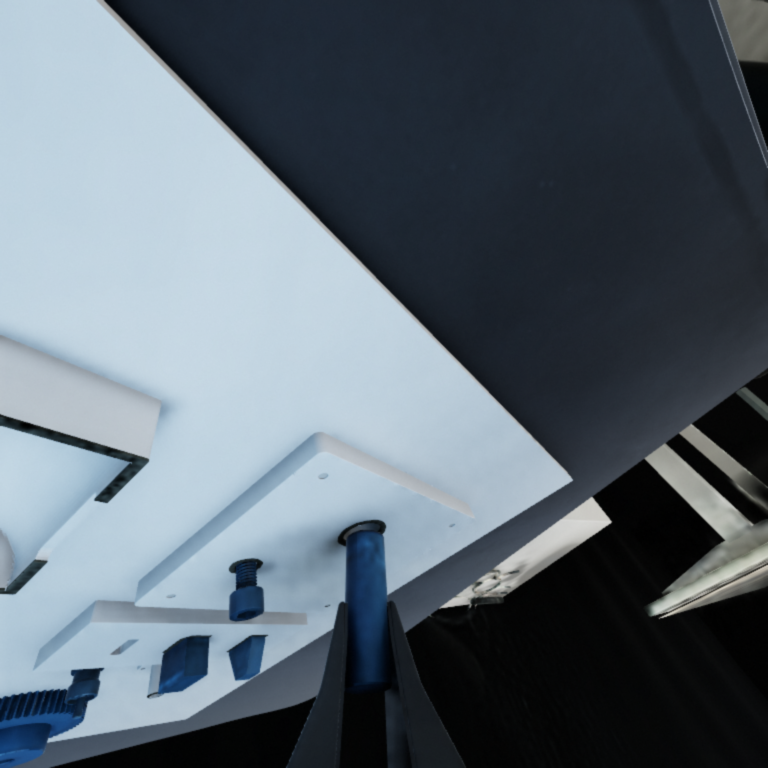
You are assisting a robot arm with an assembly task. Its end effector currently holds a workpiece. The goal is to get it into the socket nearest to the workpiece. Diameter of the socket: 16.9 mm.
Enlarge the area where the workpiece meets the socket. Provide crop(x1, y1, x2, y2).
crop(250, 360, 550, 660)
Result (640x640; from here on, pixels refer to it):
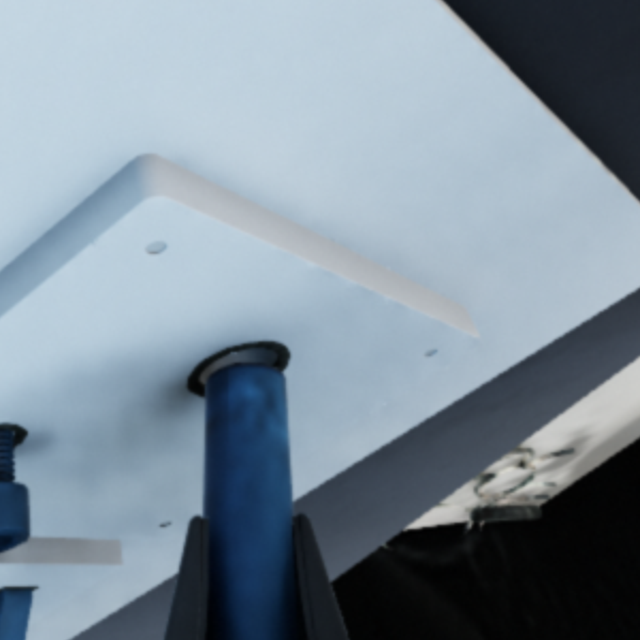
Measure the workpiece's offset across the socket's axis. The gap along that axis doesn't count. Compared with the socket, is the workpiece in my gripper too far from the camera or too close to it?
It's too close to the camera.
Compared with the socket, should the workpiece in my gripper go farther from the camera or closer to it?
It should go farther from the camera.
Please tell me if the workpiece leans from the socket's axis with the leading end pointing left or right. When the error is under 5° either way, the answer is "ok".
right
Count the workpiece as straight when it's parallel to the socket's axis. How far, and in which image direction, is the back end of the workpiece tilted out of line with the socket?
13° to the left
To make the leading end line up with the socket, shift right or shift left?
left
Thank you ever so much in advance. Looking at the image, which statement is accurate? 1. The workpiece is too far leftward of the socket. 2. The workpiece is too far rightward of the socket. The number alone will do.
2
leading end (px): (246, 380)
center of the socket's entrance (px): (239, 370)
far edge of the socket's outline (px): (244, 387)
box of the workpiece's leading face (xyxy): [205, 360, 285, 398]
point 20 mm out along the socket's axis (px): (265, 470)
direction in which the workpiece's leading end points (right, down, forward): [-0.05, -0.66, 0.75]
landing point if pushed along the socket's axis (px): (240, 357)
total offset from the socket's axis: 5.4 mm
